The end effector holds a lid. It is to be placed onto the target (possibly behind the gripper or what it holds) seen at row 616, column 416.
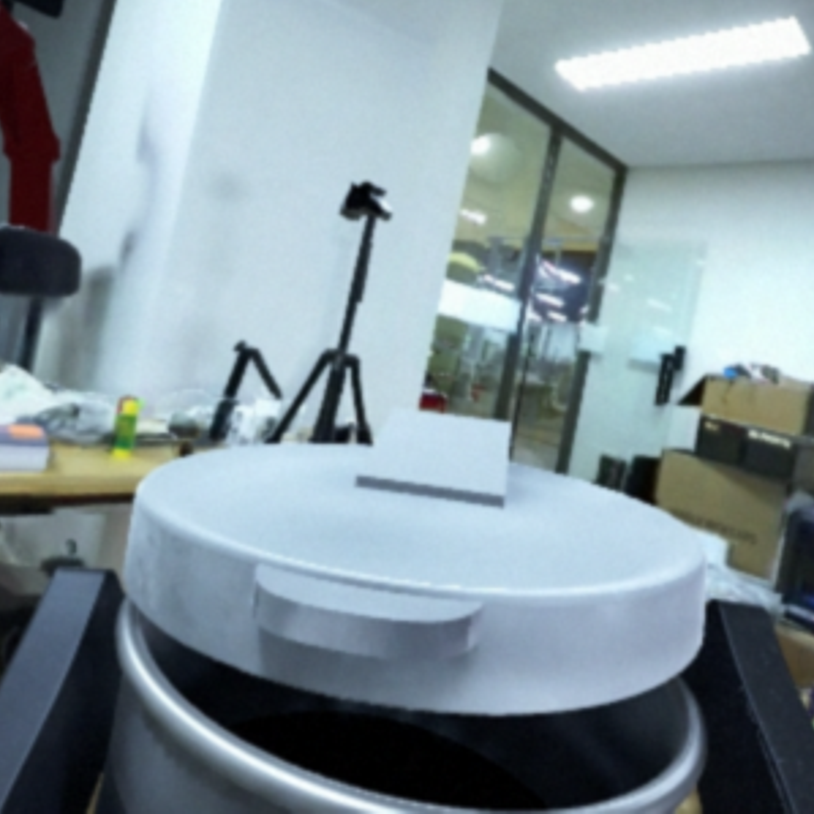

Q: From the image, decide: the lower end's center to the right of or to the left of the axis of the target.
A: Left
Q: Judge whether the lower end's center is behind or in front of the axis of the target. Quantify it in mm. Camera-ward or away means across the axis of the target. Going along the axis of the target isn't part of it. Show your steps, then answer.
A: Lower end at [416, 569], target at [416, 616]
Gap along the axis ≈ 4.5 mm
Pushed straight on, it lands at [411, 596]
Its miss has a component of 18.0 px away from the viewer
Scale that way ≈ 2.55 px/mm
Offset = 18.0 / 2.55 = 7.1 mm
Answer: 7.1 mm behind
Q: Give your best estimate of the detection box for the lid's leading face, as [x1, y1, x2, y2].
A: [124, 500, 701, 725]
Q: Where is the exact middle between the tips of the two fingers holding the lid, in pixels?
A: [420, 545]
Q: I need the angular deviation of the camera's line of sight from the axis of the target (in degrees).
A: 68
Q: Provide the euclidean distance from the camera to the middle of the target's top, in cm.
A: 10.8 cm
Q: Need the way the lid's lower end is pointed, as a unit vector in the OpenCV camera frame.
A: [-0.12, 0.99, -0.04]
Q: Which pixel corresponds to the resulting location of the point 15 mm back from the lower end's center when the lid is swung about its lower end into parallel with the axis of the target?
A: [435, 478]
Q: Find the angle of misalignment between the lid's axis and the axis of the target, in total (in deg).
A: 5
